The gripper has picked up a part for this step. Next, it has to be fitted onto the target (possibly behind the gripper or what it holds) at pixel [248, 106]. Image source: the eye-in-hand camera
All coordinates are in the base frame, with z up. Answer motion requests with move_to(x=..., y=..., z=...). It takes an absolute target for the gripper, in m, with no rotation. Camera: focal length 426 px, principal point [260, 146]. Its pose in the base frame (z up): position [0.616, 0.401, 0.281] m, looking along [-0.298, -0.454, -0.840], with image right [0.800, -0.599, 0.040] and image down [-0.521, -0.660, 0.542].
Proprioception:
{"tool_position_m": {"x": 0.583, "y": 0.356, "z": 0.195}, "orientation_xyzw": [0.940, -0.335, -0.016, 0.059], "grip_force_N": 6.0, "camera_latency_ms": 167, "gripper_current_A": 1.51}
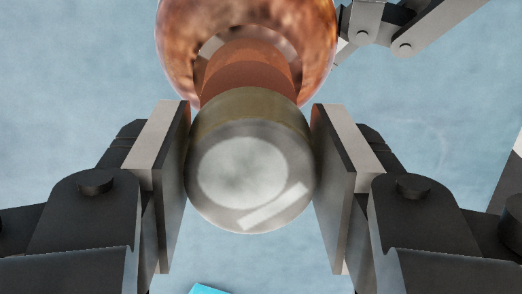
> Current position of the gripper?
{"x": 0.583, "y": 0.356, "z": 0.195}
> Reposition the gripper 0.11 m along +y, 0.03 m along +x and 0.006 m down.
move_to(x=0.613, y=0.466, z=0.189)
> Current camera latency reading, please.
167 ms
